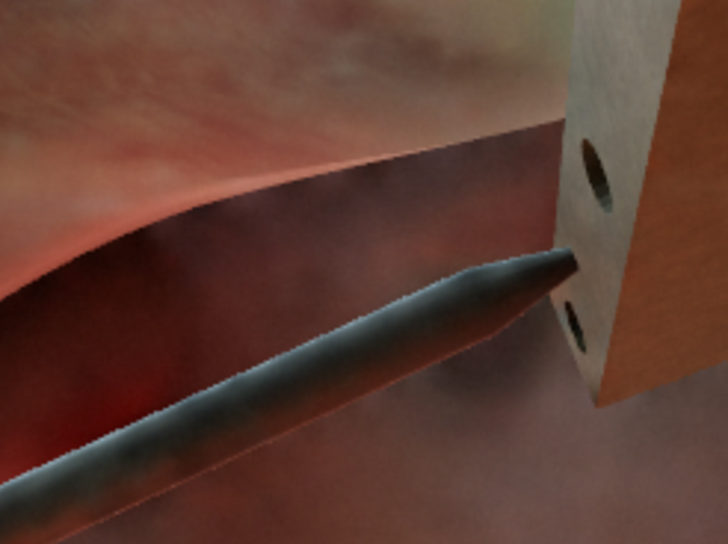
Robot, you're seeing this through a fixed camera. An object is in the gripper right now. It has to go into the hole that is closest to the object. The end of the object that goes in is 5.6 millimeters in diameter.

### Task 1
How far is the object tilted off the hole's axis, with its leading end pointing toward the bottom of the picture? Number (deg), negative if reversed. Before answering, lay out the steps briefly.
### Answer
Leading end at (574, 258)
30 mm back along its center line: (213, 422)
If it were straight, that would be at (196, 390)
The difference has a component of 37.9 px toward the bottom of the picture
At about 13.52 px/mm, that's 37.9 / 13.52 = 2.8 mm
Its back end leans asin(2.8 / 30) = 5° that way, so its leading end points toward the top of the picture
Answer: -5

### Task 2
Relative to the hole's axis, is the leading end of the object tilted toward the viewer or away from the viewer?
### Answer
toward
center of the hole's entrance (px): (596, 176)
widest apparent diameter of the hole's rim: 81 px
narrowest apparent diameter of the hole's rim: 18 px
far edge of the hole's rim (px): (588, 180)
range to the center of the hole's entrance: 10.8 cm
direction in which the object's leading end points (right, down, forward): [0.91, -0.40, 0.14]
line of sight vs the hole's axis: 78°
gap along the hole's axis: 3.2 mm
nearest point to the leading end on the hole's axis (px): (558, 189)
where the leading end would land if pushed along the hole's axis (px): (612, 245)
